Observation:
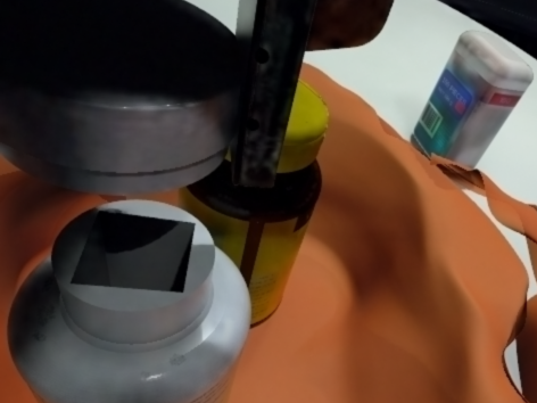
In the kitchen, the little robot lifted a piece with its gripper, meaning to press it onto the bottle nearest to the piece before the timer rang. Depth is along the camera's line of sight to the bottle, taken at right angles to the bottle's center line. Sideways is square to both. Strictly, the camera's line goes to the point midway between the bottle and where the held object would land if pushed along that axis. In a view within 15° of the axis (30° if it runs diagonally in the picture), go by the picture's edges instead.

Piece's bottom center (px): (121, 123)
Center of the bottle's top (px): (139, 250)
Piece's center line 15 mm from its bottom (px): (113, 39)
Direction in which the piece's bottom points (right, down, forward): [-0.32, 0.63, 0.70]
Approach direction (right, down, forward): [-0.34, 0.63, 0.70]
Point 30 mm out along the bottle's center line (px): (132, 140)
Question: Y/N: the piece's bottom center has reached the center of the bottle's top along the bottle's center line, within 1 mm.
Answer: No
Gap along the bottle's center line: 30.5 mm
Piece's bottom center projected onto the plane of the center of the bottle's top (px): (131, 236)
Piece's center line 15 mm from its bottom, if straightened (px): (114, 39)
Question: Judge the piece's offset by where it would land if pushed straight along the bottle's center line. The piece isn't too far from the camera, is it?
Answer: Yes, it is.
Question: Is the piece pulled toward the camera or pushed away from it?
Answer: pushed
